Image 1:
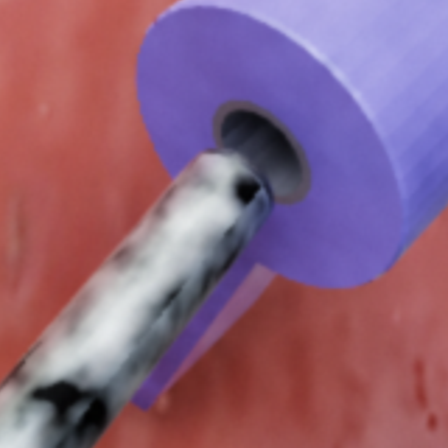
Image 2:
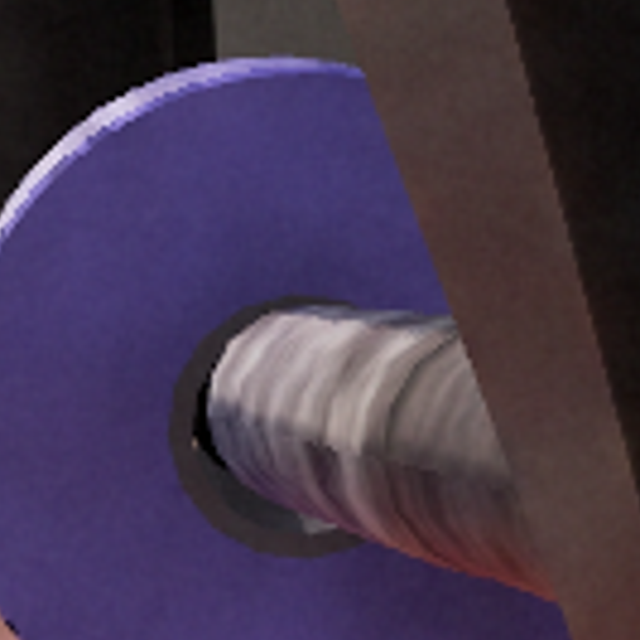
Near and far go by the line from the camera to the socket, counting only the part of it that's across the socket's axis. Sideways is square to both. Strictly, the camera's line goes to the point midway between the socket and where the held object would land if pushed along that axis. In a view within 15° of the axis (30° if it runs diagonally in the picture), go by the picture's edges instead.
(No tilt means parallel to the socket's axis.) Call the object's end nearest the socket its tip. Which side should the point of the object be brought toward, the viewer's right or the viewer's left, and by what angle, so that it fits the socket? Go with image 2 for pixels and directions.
The viewer's right, 6°

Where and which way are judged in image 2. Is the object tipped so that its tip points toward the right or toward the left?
Its tip points toward the left.

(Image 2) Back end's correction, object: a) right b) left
b

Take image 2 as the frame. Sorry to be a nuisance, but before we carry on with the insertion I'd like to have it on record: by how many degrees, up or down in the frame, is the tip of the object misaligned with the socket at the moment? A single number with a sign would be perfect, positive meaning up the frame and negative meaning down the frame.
-4°

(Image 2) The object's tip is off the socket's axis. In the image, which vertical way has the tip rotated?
Down

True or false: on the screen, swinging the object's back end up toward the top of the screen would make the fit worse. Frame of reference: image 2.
True

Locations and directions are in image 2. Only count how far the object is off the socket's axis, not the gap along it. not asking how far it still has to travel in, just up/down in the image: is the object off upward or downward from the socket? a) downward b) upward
b

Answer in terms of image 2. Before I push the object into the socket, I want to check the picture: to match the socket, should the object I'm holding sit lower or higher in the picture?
lower
